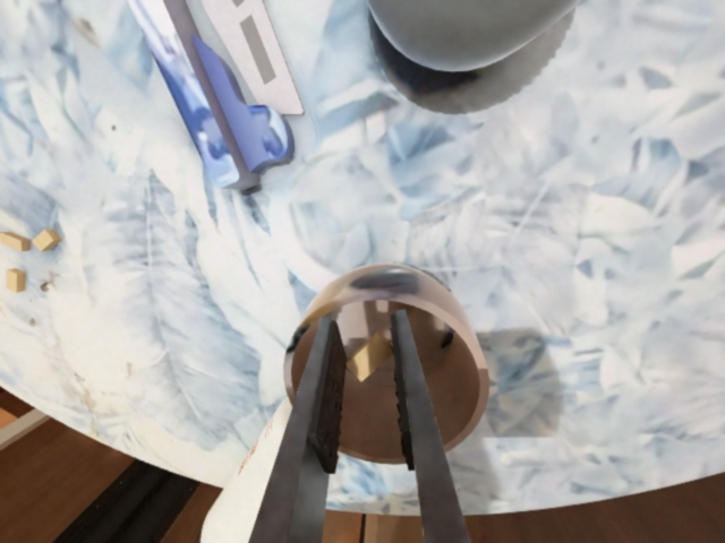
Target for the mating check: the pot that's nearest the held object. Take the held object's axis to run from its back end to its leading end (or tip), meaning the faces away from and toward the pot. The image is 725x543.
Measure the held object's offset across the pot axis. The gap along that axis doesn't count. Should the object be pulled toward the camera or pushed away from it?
pushed
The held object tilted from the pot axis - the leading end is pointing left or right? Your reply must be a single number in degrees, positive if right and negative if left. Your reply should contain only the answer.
-1
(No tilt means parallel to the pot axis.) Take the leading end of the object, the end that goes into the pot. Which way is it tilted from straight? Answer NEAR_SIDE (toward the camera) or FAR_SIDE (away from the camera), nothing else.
FAR_SIDE
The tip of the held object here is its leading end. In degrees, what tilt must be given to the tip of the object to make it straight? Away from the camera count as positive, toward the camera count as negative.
-11°
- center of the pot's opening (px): (381, 387)
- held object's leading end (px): (370, 353)
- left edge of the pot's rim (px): (290, 372)
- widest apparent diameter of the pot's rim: 190 px
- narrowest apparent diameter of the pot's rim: 156 px
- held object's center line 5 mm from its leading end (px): (369, 358)
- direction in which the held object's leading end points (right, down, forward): [0.10, -0.08, 0.99]
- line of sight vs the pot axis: 41 degrees
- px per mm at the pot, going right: 2.1
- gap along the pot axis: 4.2 mm
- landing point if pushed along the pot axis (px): (371, 348)
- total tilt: 11 degrees
